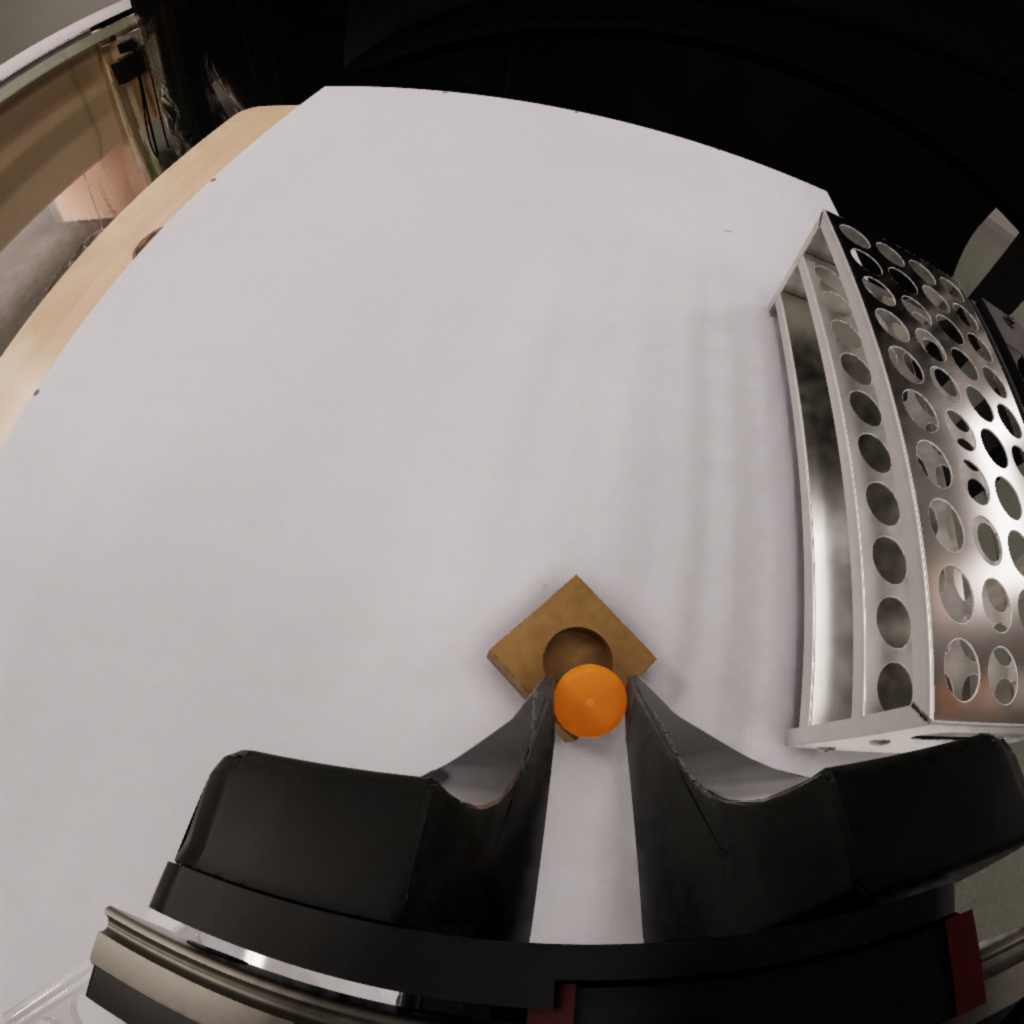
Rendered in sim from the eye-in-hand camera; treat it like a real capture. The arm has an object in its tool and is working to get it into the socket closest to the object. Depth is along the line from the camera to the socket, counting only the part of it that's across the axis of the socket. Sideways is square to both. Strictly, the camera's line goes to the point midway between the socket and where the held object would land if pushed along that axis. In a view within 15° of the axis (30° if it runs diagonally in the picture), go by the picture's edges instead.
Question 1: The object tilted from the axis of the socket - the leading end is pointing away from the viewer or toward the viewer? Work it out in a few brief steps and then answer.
Leading end at (589, 699)
10 mm back along its center line: (590, 701)
If it were straight, that would be at (598, 695)
The difference has a component of 9.9 px toward the viewer
At about 3.47 px/mm, that's 9.9 / 3.47 = 2.9 mm
Its rear end leans asin(2.9 / 10) = 17° that way, so its leading end points away from the viewer
=> away
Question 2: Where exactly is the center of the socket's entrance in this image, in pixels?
(578, 661)
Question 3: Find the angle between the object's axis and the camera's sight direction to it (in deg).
5
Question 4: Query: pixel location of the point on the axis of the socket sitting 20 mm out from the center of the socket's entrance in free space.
(594, 650)
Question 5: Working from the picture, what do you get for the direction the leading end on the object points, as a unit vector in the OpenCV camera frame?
[0.13, 0.27, 0.95]
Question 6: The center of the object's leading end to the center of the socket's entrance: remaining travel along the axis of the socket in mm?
8.7 mm
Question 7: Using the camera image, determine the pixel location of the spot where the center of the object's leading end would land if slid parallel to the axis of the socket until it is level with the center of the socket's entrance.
(582, 701)
